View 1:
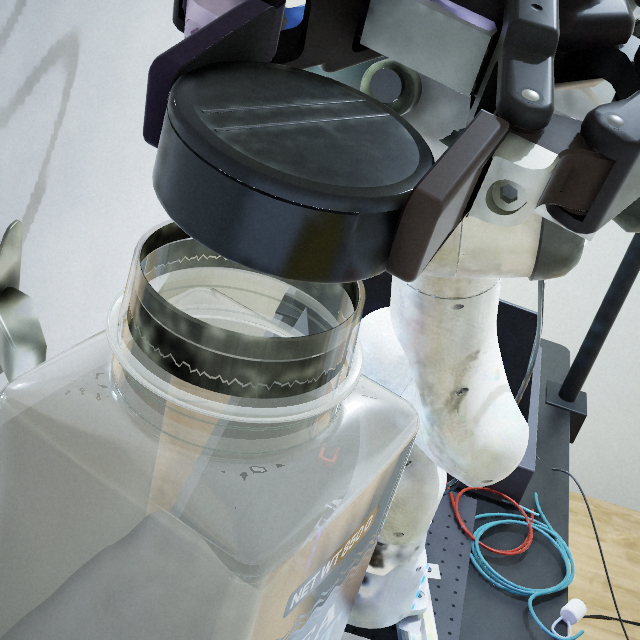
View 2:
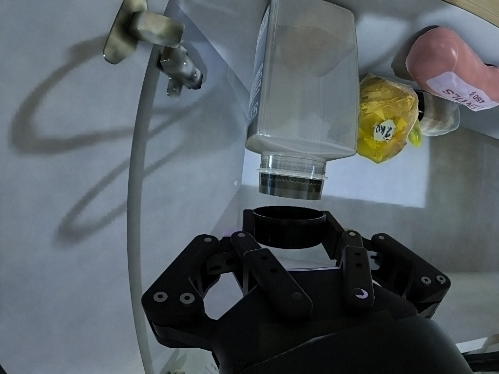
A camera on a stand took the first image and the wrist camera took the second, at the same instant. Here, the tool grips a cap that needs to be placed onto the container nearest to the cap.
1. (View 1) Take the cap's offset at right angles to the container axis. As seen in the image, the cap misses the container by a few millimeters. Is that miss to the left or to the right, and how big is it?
To the right, 3.0 mm
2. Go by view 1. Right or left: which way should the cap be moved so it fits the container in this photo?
left
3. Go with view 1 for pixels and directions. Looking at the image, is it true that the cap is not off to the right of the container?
No
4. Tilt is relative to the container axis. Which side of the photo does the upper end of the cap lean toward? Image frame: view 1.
The right.
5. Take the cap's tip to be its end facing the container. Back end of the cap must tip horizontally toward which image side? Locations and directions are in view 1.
Left
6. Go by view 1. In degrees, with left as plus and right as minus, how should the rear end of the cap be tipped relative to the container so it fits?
+3.8°
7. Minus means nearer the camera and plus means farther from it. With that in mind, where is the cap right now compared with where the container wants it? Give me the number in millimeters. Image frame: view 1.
+10.2 mm
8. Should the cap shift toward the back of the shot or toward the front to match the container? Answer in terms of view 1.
Toward the front
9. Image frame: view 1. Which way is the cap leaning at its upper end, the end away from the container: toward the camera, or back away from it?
Toward the camera
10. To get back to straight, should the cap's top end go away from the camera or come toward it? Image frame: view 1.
Away
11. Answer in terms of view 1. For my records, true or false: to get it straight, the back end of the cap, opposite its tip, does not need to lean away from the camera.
False
